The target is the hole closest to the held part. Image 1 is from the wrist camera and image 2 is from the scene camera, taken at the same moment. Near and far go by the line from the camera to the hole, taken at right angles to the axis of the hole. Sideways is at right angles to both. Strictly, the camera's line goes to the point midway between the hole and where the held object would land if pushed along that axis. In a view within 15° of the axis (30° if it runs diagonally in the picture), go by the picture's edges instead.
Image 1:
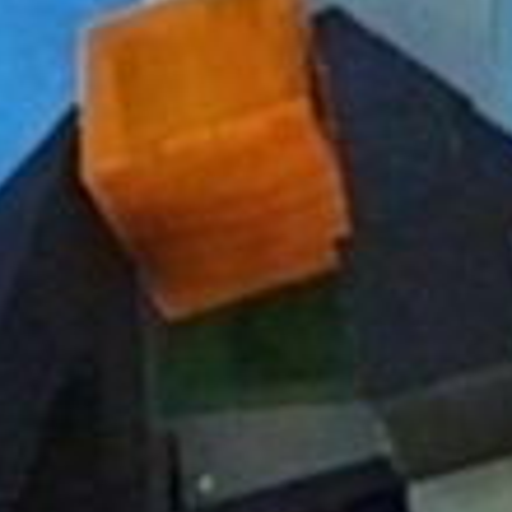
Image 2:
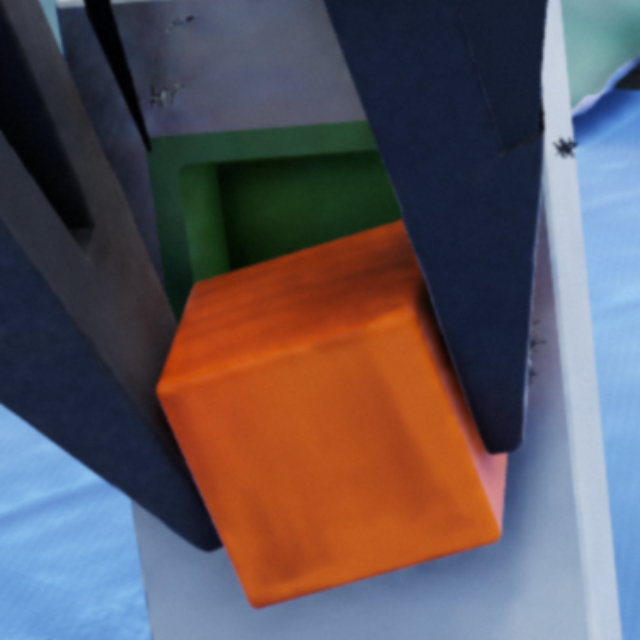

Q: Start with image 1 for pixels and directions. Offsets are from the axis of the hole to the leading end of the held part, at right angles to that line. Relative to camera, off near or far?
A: Far
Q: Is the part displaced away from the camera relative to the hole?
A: Yes
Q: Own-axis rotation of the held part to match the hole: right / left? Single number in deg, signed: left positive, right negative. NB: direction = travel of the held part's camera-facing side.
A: 12
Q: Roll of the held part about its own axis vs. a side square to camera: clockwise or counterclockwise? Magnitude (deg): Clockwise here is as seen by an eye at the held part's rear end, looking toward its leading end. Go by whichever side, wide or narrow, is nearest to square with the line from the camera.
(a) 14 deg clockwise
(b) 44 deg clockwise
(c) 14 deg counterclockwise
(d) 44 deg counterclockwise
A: a
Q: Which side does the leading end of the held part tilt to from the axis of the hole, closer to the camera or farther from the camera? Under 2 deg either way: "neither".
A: Closer
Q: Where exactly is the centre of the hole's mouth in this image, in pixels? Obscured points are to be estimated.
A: (300, 277)
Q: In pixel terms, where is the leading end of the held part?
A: (265, 209)
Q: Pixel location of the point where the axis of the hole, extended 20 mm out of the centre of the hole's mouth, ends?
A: (250, 183)
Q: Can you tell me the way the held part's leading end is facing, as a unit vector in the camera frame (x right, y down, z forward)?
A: [0.33, 0.74, 0.59]
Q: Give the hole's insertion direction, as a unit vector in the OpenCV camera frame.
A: [0.27, 0.63, 0.72]
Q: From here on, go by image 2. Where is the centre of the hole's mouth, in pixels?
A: (320, 280)
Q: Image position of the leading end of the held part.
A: (353, 354)
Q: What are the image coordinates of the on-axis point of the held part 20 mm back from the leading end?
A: (334, 444)
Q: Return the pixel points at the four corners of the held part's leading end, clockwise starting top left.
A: (190, 281), (429, 208), (512, 426), (280, 493)
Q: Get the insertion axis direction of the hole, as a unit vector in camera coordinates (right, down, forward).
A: [0.13, -0.29, 0.95]
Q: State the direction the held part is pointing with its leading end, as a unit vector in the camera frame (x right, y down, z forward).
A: [0.03, -0.44, 0.90]
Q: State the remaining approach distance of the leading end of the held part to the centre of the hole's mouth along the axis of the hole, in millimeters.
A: 4.3 mm
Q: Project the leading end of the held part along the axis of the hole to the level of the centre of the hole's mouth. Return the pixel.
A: (360, 343)
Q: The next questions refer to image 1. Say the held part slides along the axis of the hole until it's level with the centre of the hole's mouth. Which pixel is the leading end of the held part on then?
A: (275, 228)
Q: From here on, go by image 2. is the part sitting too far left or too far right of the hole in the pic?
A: too far right
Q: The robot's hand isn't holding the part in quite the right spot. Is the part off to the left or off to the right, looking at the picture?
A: It's off to the right.
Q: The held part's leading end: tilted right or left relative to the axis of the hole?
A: Left
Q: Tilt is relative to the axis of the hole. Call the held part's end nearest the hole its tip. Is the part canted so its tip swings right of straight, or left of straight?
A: Left
